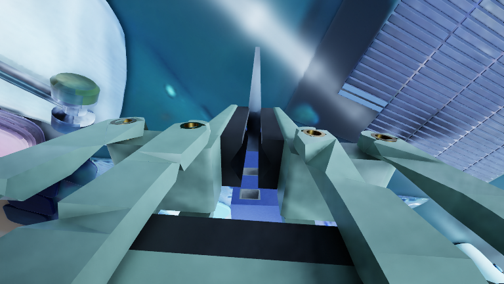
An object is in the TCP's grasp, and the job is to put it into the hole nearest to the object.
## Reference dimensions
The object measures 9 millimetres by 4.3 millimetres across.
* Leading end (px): (252, 150)
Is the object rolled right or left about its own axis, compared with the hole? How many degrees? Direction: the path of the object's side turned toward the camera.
Unclear from this view: somewhere between 14° left and 15° right. A closer look or another angle would help.
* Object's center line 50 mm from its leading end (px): (256, 71)
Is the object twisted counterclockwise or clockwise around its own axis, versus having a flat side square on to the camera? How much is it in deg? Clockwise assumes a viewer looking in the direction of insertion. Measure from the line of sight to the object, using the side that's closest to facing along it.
Unclear from this view: somewhere between 23° clockwise and 6° counterclockwise. A closer look or another angle would help.
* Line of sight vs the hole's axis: 45°
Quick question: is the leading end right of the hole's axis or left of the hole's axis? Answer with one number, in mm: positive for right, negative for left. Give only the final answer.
0.7
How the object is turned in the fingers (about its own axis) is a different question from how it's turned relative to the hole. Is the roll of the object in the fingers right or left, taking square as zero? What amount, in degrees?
Can't tell exactly from this view: somewhere between 14° left and 15° right. A closer look or another angle would help.
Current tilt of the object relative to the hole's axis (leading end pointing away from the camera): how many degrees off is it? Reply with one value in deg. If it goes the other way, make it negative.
-8
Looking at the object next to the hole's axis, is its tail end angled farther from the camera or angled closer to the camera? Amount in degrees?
Farther, 8°
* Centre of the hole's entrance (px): (250, 171)
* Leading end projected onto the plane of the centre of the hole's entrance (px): (251, 173)
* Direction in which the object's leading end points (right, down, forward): [-0.04, 0.90, 0.44]
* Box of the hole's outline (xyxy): [242, 167, 258, 175]
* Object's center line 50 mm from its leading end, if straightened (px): (257, 72)
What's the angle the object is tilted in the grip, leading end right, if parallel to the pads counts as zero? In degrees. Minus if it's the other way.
1
